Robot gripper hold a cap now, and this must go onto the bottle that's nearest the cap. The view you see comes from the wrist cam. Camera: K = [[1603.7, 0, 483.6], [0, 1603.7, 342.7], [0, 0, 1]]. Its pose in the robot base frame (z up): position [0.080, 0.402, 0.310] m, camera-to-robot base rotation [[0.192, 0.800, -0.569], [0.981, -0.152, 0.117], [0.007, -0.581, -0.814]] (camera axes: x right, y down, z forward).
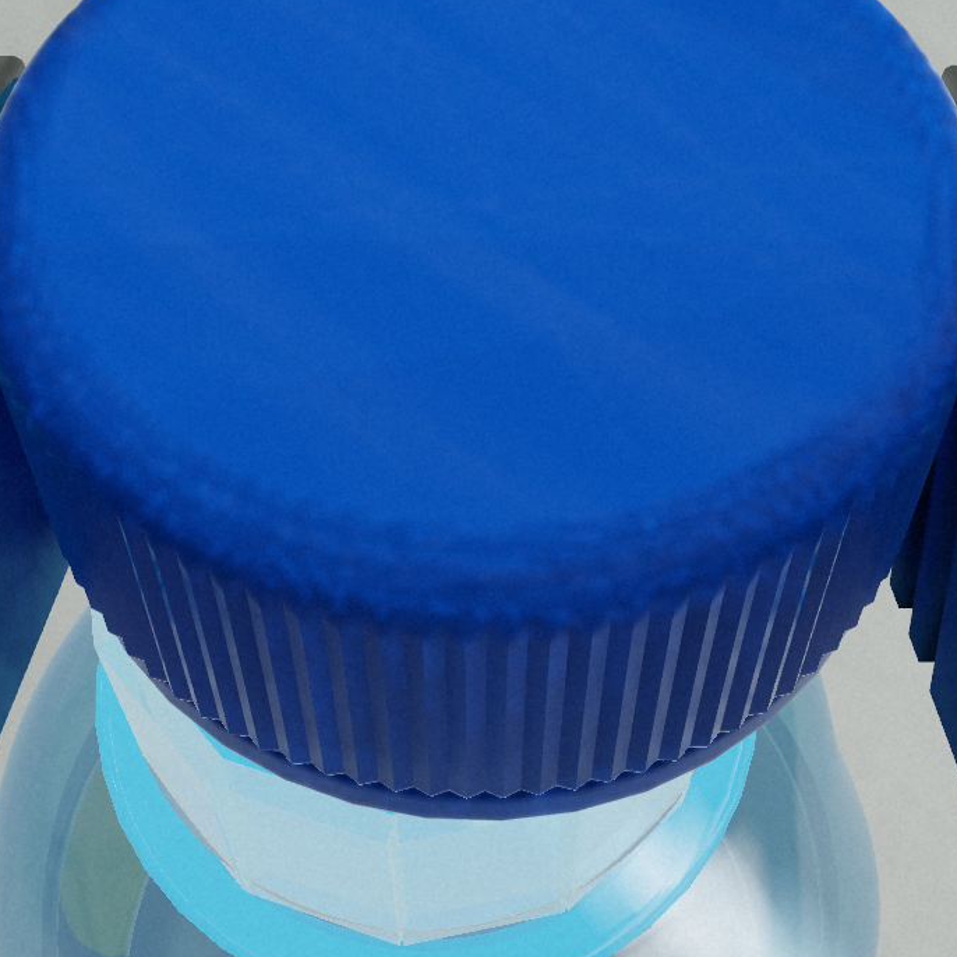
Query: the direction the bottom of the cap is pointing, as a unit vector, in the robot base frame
[0.02, 0.00, -1.00]
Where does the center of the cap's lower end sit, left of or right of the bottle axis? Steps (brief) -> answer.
Bottom at [480, 430], bottle at [420, 506]
Gap along the axis ≈ 6.0 mm
Pushed straight on, it lands at [479, 491]
Its miss has a component of 59.4 px right
Scale that way ≈ 18.86 px/mm
Offset = 59.4 / 18.86 = 3.1 mm
So: Right
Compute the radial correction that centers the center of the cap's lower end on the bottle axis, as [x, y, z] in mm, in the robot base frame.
[0.3, -3.2, 0.0]
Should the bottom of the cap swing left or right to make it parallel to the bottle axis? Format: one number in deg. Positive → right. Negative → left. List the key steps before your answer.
Bottom at [480, 430]
20 mm back along its center line: [481, 154]
If it were straight, that would be at [482, 162]
The difference has a component of 1.5 px left
At about 24.95 px/mm, that's 1.5 / 24.95 = 0.1 mm
Its top leans asin(0.1 / 20) = 0° that way
So: 0
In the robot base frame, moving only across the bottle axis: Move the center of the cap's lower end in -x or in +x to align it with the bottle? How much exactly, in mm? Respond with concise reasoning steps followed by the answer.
Move right ≈ -3.2 mm, along [0.16, 0.99, 0.00]
Move away from the camera ≈ -0.8 mm, along [-0.99, 0.16, 0.00]
x: -3.2 × 0.16 + -0.8 × -0.99 = 0.3 mm
So: +x, 0.3 mm
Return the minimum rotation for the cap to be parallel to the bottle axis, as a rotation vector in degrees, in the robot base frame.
[0, 1, 0]
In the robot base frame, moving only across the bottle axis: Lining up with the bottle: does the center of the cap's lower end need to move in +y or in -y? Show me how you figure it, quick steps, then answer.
Move right ≈ -3.2 mm, along [0.16, 0.99, 0.00]
Move away from the camera ≈ -0.8 mm, along [-0.99, 0.16, 0.00]
y: -3.2 × 0.99 + -0.8 × 0.16 = -3.3 mm
So: -y
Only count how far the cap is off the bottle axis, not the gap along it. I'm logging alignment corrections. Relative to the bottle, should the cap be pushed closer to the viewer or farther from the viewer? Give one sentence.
It should be pushed closer to the viewer.
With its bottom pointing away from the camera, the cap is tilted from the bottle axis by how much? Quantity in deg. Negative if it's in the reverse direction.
-1
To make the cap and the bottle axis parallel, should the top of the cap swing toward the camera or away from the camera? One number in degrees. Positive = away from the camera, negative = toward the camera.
-1
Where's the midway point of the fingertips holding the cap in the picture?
[481, 271]
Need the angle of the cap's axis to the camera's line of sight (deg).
34°
